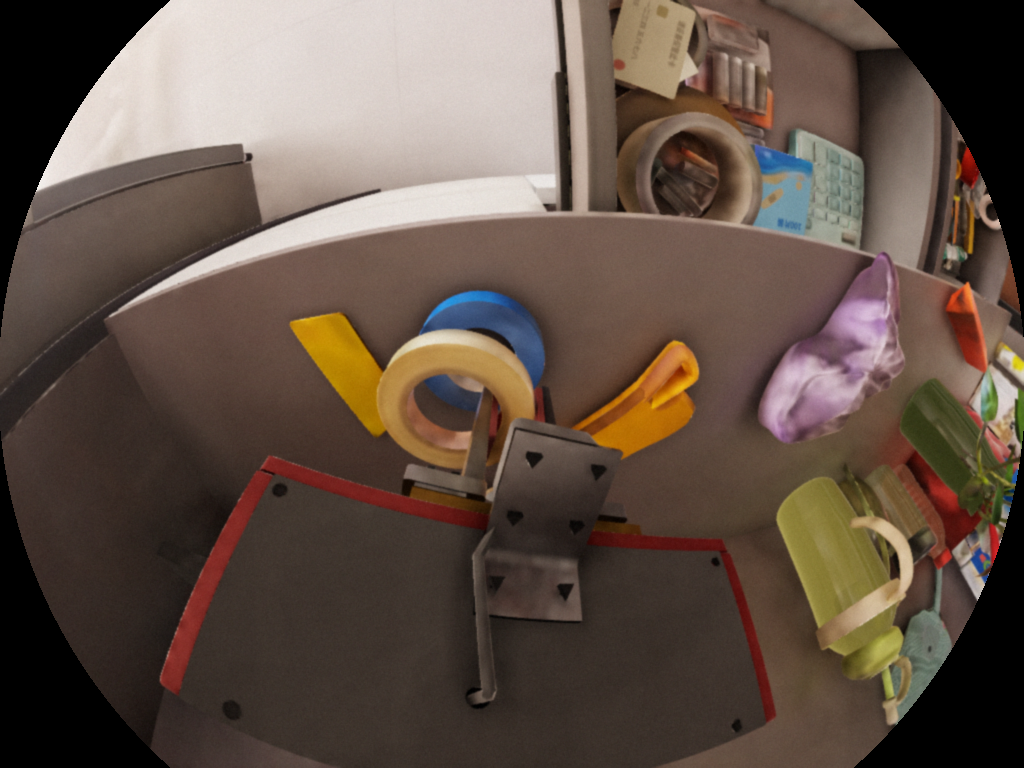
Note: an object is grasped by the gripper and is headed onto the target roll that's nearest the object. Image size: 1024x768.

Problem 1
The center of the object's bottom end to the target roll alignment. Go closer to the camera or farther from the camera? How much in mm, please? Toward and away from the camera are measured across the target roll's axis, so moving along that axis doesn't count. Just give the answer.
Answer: 3.2 mm closer

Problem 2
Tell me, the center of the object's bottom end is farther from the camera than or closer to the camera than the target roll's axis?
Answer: farther
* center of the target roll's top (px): (479,361)
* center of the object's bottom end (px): (457,397)
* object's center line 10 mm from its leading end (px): (454,410)
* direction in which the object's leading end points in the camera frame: [0.02, -0.57, 0.82]
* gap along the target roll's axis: 30.3 mm
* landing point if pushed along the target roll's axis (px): (465,364)
